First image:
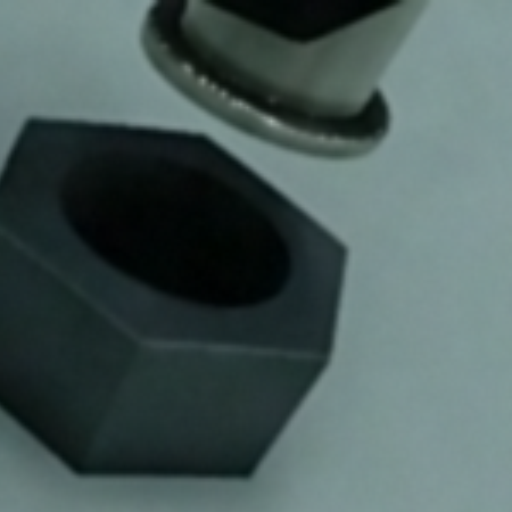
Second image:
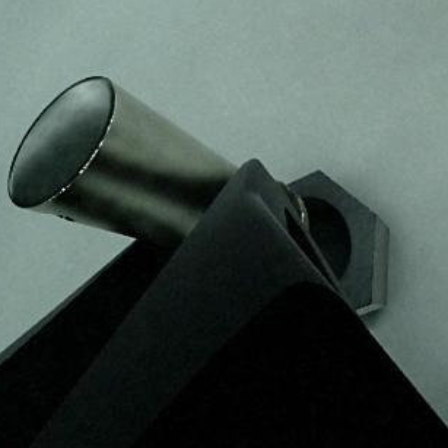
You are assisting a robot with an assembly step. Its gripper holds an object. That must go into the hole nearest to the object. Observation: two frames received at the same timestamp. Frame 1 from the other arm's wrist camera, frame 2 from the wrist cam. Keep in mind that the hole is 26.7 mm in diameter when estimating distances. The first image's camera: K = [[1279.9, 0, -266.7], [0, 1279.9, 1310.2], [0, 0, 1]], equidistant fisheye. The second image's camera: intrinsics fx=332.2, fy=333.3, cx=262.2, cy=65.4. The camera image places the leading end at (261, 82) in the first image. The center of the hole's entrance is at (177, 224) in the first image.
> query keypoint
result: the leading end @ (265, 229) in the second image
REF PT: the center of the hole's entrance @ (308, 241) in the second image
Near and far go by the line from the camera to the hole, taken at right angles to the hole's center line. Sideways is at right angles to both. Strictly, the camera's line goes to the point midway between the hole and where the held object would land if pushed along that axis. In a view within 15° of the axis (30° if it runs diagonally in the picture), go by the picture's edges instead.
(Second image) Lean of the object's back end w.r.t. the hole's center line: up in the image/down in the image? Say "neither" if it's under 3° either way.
neither
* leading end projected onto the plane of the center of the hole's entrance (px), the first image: (199, 210)

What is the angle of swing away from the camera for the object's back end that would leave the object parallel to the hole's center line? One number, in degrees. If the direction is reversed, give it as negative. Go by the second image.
-1
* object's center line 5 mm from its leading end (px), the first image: (279, 48)
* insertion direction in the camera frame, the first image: [-0.04, 0.01, 1.00]
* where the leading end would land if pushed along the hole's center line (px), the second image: (293, 241)
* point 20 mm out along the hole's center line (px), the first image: (237, 97)
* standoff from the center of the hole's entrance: 2.1 cm

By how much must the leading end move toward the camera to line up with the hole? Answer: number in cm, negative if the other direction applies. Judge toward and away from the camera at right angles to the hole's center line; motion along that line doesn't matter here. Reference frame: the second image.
+0.5

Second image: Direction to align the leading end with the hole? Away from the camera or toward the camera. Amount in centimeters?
toward, 0.5 cm

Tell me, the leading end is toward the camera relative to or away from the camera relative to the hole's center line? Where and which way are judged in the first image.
away
